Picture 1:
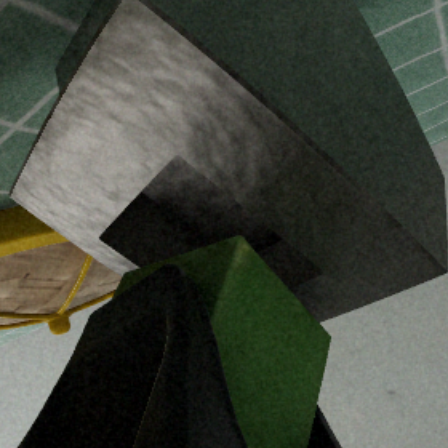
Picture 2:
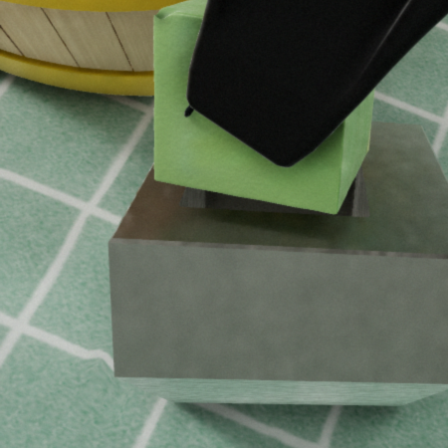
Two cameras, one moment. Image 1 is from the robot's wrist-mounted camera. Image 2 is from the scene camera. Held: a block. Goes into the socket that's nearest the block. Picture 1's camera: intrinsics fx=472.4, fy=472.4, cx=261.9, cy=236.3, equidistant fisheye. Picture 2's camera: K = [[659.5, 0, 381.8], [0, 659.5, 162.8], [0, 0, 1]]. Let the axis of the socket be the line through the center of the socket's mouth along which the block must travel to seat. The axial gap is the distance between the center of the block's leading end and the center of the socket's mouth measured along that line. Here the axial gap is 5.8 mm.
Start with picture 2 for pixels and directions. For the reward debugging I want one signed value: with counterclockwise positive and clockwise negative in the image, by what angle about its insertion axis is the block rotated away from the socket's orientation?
-14°
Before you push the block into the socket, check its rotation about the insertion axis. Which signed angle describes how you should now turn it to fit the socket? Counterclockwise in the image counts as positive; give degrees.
+14°
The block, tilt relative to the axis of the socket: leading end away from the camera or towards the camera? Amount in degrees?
Towards, 1°
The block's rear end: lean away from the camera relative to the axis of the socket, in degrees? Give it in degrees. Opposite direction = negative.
1
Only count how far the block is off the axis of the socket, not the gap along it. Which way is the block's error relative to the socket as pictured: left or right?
Left
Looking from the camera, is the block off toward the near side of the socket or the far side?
Near side
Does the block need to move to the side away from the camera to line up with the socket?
Yes
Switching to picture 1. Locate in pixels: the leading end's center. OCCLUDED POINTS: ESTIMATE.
[226, 303]
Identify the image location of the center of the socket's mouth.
[201, 253]
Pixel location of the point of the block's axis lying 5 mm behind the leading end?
[219, 322]
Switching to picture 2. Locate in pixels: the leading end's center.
[272, 167]
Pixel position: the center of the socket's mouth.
[280, 173]
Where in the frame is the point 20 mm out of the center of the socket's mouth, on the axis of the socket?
[286, 86]
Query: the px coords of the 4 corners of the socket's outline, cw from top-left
[206, 138], [358, 148], [371, 217], [177, 206]
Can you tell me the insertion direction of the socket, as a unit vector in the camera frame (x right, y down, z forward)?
[-0.11, 0.92, 0.37]
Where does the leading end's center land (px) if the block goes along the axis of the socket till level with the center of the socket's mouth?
[271, 193]
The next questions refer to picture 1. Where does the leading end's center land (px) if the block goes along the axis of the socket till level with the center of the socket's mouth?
[233, 282]
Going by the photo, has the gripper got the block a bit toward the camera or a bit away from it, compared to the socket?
A bit away from the camera, 5.7 mm.
